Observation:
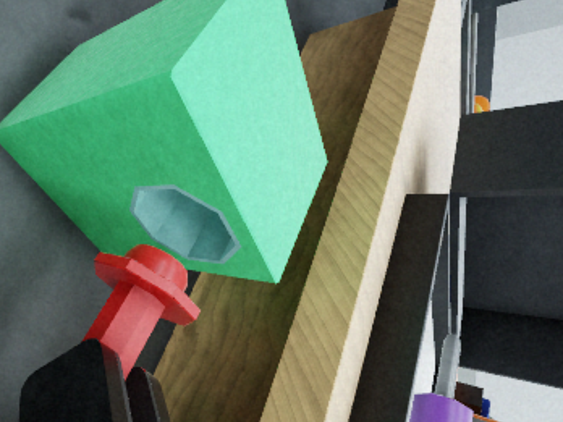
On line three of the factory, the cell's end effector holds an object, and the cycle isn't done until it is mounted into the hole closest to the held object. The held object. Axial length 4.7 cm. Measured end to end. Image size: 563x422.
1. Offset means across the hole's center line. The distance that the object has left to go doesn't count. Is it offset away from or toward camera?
Toward
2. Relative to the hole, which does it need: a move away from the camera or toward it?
away
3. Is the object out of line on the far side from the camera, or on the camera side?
On the camera side, 2.8 mm.
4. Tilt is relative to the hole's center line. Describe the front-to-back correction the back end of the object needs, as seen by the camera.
Leaning toward the camera
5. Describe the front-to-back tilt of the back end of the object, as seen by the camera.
Leaning away from the camera
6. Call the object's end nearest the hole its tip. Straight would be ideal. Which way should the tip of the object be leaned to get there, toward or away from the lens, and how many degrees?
Away from the lens, 4°
